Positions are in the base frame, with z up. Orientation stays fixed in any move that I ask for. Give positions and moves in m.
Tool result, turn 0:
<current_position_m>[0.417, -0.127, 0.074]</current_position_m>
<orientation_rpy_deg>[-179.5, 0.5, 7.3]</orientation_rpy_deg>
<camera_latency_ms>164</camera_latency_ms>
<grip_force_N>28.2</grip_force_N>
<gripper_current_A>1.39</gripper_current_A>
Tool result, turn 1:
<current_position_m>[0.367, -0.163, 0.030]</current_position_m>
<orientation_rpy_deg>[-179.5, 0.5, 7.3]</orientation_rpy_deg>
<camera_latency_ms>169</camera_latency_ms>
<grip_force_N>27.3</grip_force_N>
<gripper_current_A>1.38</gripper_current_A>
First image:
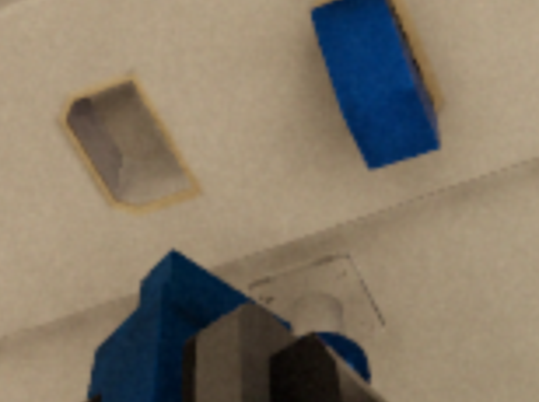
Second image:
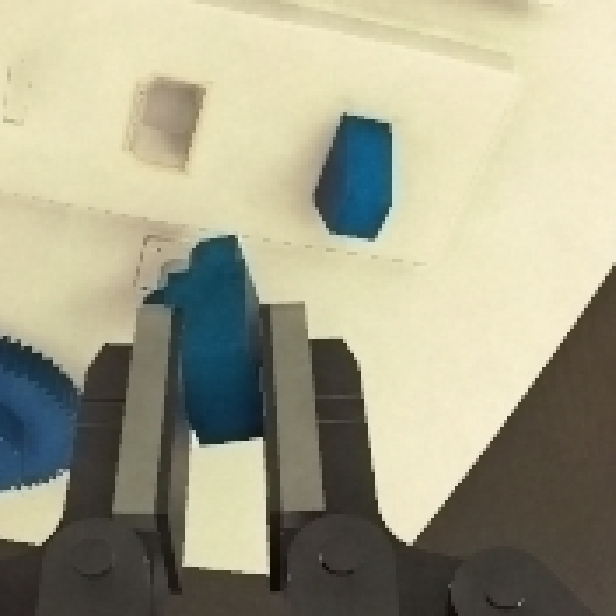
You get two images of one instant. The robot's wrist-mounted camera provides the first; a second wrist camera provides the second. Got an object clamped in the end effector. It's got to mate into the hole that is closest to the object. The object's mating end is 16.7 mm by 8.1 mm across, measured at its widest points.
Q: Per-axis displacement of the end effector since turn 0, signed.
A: [-0.050, -0.036, -0.044]
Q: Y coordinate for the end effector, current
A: -0.163
